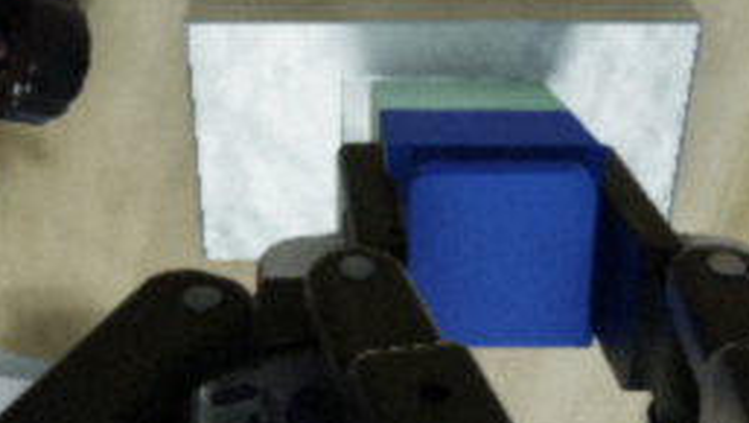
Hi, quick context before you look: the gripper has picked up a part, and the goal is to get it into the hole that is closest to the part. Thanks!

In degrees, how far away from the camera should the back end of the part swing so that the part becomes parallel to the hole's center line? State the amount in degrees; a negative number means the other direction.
+13
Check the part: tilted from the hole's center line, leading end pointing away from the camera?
Yes
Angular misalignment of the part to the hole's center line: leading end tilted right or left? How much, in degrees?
6° left
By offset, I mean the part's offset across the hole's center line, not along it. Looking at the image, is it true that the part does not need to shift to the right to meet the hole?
Yes
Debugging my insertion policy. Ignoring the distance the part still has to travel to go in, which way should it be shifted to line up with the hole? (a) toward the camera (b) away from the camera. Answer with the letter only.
b
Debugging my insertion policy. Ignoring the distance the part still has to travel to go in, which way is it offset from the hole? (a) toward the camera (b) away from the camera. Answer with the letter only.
a
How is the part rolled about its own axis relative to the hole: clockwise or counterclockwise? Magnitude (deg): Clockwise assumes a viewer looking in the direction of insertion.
1° clockwise
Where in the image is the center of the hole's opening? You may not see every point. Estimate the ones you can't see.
(427, 153)
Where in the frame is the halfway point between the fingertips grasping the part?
(472, 197)
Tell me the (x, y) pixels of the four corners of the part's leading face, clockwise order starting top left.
(370, 80), (544, 79), (535, 245), (368, 245)
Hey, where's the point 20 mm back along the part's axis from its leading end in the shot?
(472, 200)
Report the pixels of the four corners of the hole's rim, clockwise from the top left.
(340, 75), (521, 76), (508, 226), (341, 224)
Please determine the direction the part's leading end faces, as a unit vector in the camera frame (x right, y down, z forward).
[-0.01, -0.23, 0.97]
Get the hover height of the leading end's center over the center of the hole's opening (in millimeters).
7.5
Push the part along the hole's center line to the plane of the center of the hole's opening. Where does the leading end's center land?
(451, 143)
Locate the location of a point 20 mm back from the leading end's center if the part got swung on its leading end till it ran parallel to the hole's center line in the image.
(463, 226)
